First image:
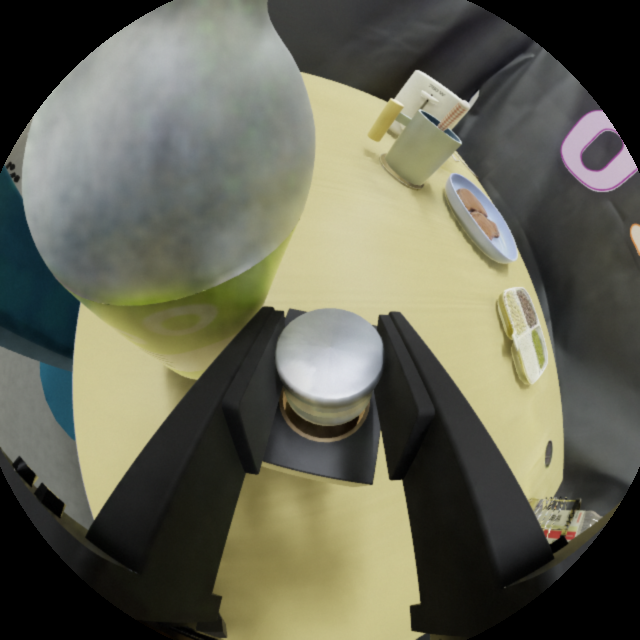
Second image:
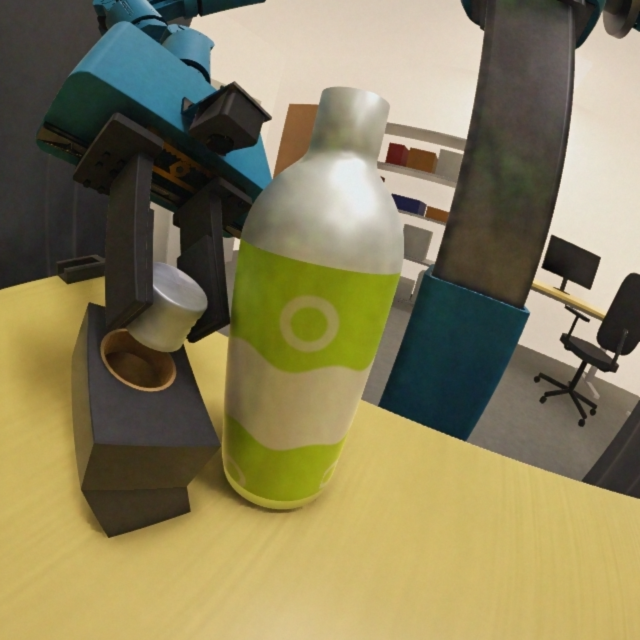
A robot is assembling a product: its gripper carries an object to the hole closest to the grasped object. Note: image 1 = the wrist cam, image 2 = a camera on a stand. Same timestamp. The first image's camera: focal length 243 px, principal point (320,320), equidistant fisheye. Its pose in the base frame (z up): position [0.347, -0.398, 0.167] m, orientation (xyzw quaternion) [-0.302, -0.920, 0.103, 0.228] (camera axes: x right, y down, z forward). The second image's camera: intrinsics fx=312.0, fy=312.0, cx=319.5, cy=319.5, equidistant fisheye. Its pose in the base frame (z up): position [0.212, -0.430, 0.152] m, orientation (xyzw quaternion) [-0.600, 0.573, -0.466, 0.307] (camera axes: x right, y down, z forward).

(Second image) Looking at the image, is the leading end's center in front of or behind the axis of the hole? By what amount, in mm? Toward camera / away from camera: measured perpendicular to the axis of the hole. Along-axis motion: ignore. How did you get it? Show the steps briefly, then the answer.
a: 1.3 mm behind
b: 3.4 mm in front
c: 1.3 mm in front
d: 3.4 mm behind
The second image: leading end at (151,327), hole at (139,357)
The first image: leading end at (328,384), hole at (325,397)
Let g be the gap along the axis, d the offset away from the second image's camera, and s the offset to the right in the second image
s ≈ -1.0 mm
In the second image it looks 12.9 mm out along the axis: 0.77 g + 0.64 d = 12.9
In the first image it looks 4.5 mm out along the axis: 0.38 g - 0.82 d + 0.42 s = 4.5
Solving: g = 15.7 mm, d = 1.3 mm
Final answer: a

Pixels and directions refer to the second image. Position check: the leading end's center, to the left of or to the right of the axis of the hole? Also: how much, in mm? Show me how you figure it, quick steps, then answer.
Leading end at (151,327), hole at (139,357)
Gap along the axis ≈ 15.8 mm
Pushed straight in, it lands at (138,355)
Its miss has a component of 2.4 px to the left
Scale that way ≈ 2.29 px/mm
Offset = 2.4 / 2.29 = 1.0 mm
Final answer: left, 1.0 mm

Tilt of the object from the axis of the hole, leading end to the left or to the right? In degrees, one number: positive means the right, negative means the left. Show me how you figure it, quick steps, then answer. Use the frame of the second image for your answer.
Leading end at (151,327)
20 mm back along its center line: (174,288)
If it were straight, that would be at (172,288)
The difference has a component of 2.4 px to the right
At about 2.6 px/mm, that's 2.4 / 2.6 = 0.9 mm
Its rear end leans asin(0.9 / 20) = 3° that way, so its leading end points to the left
Final answer: -3

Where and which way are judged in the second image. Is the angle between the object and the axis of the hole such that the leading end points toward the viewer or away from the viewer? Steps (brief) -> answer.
If it were straight, the object would be seen about 56° from end-on
It's seen about 58° from end-on
Its rear end leans 58 - 56 = 2° away from the viewer, so its leading end points toward the viewer
Final answer: toward
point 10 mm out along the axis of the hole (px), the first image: (327,387)
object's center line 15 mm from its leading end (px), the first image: (329,362)
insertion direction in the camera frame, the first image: [-0.05, 0.64, 0.76]
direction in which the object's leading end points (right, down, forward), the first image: [0.01, 0.64, 0.77]
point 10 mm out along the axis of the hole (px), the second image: (147,341)
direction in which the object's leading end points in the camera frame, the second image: [-0.64, 0.74, 0.21]
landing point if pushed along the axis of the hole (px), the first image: (325,401)

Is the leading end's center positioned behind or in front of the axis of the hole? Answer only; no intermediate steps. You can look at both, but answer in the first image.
in front

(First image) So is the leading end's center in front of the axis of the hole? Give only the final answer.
yes
